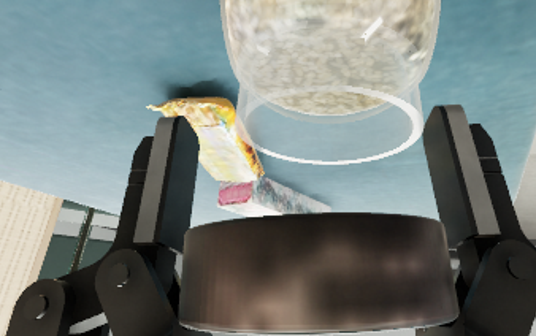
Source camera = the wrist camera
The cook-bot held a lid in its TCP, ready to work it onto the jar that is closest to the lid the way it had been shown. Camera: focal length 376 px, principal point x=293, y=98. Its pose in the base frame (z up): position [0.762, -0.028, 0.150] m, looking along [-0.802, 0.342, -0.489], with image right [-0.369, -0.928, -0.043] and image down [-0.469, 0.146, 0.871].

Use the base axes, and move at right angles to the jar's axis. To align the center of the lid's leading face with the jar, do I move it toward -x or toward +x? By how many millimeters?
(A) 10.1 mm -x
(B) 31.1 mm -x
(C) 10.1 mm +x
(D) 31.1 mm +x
A

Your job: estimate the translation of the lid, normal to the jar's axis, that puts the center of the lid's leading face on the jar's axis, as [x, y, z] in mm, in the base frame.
[-10.1, -0.8, 0.0]

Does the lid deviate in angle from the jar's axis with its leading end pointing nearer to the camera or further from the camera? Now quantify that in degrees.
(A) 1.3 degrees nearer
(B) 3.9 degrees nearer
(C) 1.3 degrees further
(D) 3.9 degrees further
B

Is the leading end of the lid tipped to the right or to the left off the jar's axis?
left

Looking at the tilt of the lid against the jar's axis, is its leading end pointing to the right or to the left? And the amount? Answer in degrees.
3.7 degrees left

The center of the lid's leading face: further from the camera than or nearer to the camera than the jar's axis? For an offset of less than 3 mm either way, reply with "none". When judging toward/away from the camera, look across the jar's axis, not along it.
nearer

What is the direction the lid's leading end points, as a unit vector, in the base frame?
[0.08, 0.04, -1.00]

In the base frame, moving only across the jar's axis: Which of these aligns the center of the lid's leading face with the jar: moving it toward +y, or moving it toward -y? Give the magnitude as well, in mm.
0.8 mm -y

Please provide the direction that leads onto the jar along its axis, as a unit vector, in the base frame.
[0.00, 0.00, -1.00]

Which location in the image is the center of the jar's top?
x=327, y=133

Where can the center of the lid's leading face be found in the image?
x=313, y=231

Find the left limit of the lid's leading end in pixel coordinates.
x=191, y=235

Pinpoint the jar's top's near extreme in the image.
x=329, y=84

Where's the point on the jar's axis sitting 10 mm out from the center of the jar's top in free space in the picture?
x=327, y=162

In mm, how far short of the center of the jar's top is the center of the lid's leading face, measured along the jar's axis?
32.8 mm

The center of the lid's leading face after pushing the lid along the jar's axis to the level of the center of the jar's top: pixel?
x=314, y=120

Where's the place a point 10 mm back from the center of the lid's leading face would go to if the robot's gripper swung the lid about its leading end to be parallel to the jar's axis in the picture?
x=312, y=273

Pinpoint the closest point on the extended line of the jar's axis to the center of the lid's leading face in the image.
x=327, y=238
